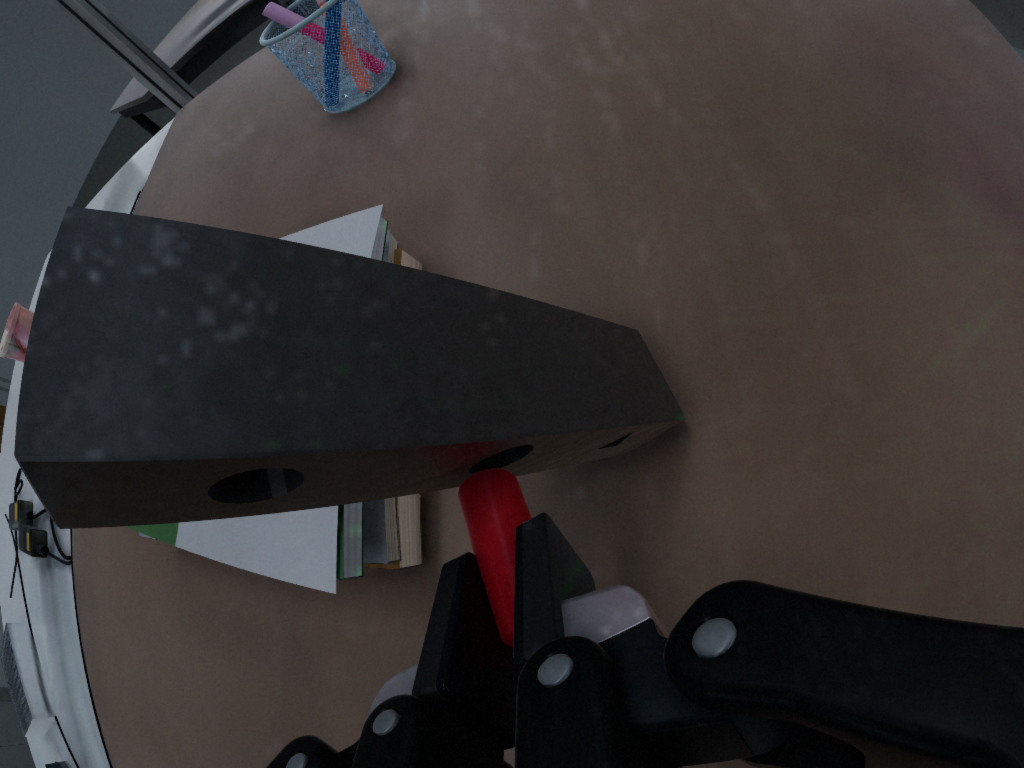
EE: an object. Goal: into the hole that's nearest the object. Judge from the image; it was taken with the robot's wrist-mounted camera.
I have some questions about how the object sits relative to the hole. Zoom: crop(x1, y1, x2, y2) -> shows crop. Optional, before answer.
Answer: crop(390, 410, 570, 590)
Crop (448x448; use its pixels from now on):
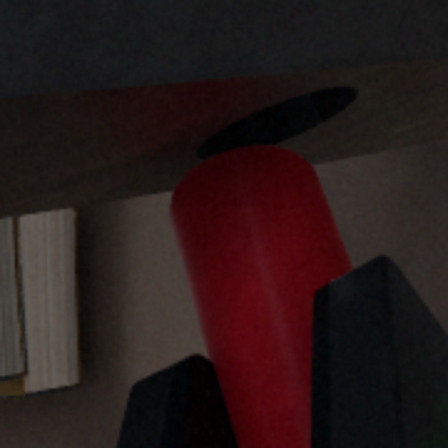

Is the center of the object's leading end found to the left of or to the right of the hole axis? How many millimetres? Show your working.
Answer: Leading end at (239, 186), hole at (277, 124)
Gap along the axis ≈ 4.4 mm
Pushed straight in, it lands at (223, 145)
Its miss has a component of 58.4 px left
Scale that way ≈ 10.04 px/mm
Offset = 58.4 / 10.04 = 5.8 mm
So: Left, 5.8 mm

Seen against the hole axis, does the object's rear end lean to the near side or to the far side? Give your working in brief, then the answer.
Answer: If it were straight, the object would be seen about 80° from end-on
It's seen about 56° from end-on
Its rear end leans 80 - 56 = 24° to the near side, so its leading end points to the far side
So: Near side

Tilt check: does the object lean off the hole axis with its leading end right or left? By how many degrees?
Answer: Right, 2 degrees

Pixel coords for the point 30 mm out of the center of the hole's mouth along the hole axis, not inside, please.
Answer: (393, 405)

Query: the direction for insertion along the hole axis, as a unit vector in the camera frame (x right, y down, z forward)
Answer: [-0.37, -0.86, 0.36]
